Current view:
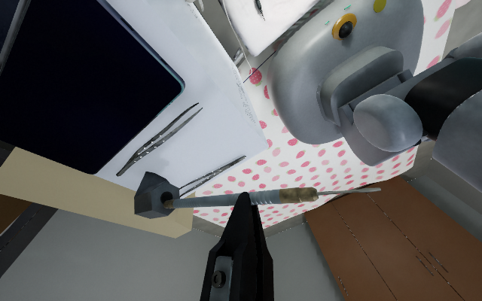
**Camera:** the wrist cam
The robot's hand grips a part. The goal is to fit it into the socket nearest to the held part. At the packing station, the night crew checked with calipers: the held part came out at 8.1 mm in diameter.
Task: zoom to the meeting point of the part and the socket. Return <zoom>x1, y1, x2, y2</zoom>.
<zoom>130, 150, 230, 250</zoom>
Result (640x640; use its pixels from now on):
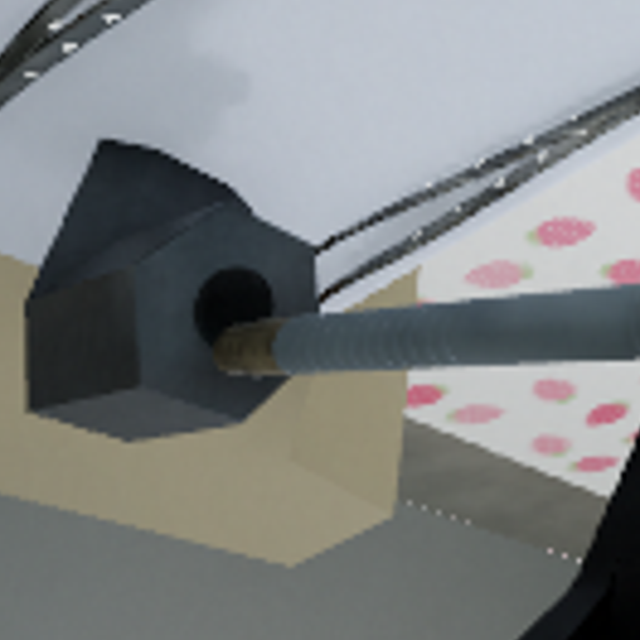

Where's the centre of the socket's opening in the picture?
(235, 308)

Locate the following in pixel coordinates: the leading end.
(231, 349)

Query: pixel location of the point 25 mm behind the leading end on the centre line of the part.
(327, 342)

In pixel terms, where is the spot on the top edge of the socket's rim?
(229, 266)

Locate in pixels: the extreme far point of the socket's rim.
(274, 299)

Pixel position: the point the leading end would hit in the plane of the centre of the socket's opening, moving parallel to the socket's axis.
(226, 350)

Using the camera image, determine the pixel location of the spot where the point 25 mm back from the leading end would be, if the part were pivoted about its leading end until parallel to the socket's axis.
(329, 327)

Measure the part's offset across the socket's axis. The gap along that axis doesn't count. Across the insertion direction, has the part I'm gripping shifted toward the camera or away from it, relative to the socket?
It has shifted toward the camera.

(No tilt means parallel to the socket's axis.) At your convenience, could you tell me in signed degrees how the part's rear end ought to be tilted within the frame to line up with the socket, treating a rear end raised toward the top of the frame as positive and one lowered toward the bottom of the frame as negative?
+5°

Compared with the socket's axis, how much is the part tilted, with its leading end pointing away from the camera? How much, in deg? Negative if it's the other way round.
+1

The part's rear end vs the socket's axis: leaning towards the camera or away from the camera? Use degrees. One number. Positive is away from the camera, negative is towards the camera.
-1
